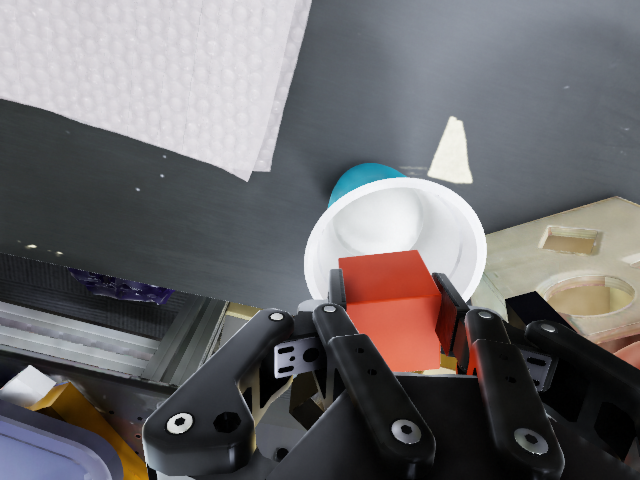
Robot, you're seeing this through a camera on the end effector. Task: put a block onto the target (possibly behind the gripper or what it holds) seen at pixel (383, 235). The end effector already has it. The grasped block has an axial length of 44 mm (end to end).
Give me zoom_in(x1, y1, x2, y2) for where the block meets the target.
zoom_in(310, 210, 490, 390)
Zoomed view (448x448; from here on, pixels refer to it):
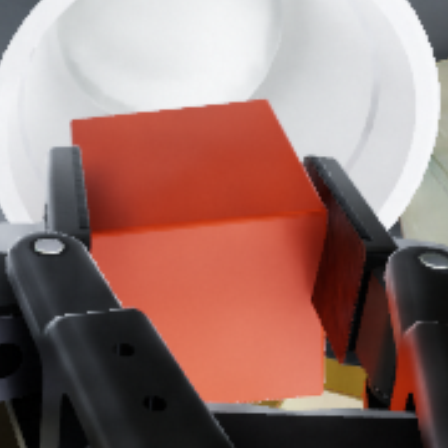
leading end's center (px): [173, 190]
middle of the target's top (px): [183, 63]
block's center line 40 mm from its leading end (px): [203, 306]
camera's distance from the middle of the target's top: 23.5 cm
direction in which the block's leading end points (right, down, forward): [0.02, -0.43, 0.90]
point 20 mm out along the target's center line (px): [196, 97]
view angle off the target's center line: 26 degrees
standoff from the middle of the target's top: 41.3 mm
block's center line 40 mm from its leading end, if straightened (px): [205, 306]
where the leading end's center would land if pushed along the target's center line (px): [151, 108]
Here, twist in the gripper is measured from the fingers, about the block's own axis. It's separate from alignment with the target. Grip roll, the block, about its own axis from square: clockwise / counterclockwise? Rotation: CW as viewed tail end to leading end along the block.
counterclockwise
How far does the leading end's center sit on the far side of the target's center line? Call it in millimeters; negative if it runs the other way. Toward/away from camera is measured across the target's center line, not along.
10.0
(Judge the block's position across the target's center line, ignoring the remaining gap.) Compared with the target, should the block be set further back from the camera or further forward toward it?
Further forward
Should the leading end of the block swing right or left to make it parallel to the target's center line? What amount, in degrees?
left, 1 degree
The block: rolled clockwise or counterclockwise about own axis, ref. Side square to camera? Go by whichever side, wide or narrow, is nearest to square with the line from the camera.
clockwise
